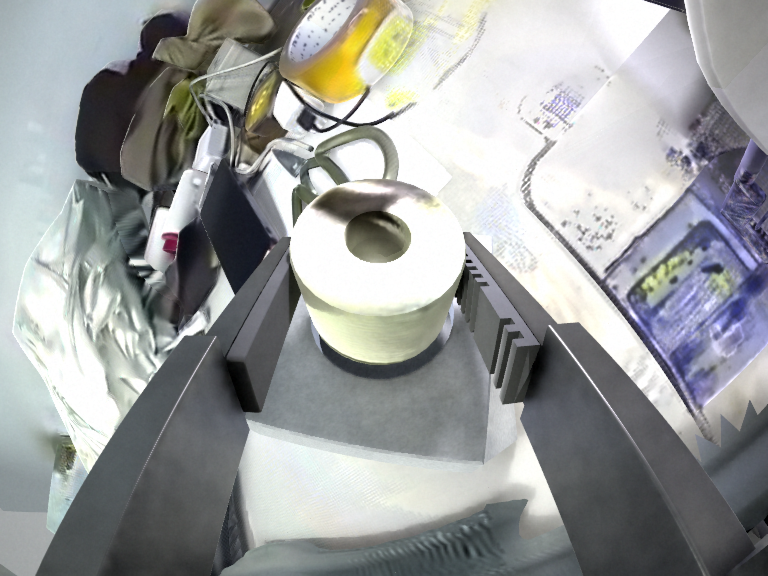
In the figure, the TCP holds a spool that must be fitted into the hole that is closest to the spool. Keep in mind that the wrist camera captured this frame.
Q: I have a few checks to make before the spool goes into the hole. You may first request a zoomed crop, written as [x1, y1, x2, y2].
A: [240, 160, 530, 450]
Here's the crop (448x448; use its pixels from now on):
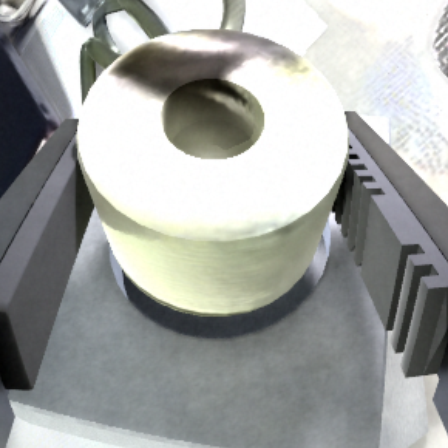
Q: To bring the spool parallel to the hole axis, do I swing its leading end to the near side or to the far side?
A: near side
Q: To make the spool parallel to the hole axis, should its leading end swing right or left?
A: right
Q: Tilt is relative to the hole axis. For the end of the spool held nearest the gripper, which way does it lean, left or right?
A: right
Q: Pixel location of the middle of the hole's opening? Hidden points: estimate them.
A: [217, 231]
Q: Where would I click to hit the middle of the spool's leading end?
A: [214, 216]
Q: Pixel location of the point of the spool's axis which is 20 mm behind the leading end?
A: [213, 155]
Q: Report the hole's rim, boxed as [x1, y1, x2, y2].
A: [109, 144, 330, 338]
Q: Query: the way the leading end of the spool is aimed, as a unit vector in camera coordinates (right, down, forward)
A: [-0.01, 0.53, 0.85]
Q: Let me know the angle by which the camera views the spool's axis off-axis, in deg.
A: 30
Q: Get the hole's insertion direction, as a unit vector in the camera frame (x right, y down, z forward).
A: [0.10, 0.57, 0.81]
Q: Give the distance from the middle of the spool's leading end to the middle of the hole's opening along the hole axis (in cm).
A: 0.5
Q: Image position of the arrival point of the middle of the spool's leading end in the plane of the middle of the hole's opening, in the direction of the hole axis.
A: [217, 230]
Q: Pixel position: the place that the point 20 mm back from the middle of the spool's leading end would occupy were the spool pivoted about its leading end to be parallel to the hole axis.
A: [200, 150]
